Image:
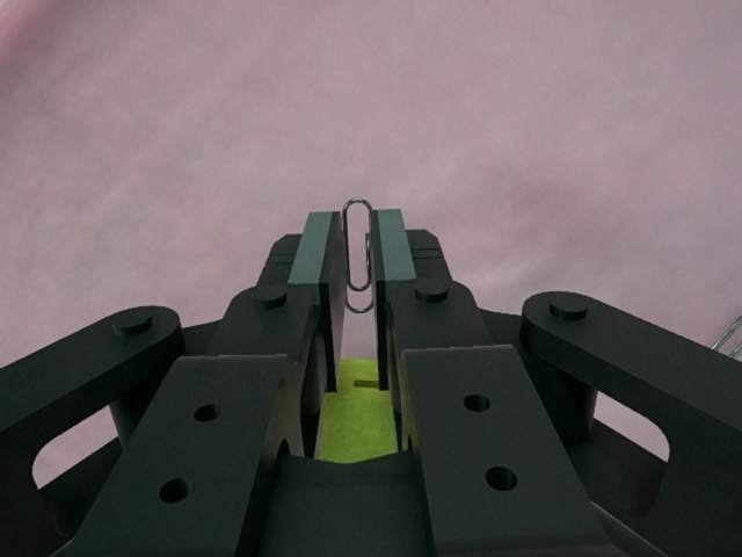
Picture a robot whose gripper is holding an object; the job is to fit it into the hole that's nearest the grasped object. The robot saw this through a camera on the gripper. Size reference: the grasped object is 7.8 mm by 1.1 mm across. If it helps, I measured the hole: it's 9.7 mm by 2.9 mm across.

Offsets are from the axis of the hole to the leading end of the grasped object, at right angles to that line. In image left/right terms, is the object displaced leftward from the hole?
Yes
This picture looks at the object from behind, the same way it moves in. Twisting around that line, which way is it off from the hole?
Counterclockwise.
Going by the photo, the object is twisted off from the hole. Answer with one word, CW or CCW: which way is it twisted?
CCW
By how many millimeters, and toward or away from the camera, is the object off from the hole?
6.7 mm away from the camera.
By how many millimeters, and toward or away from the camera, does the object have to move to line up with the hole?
6.7 mm toward the camera.
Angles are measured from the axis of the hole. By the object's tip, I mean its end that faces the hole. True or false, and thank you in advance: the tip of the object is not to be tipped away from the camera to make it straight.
False
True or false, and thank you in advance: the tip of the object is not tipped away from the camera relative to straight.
True
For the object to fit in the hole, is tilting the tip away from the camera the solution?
Yes
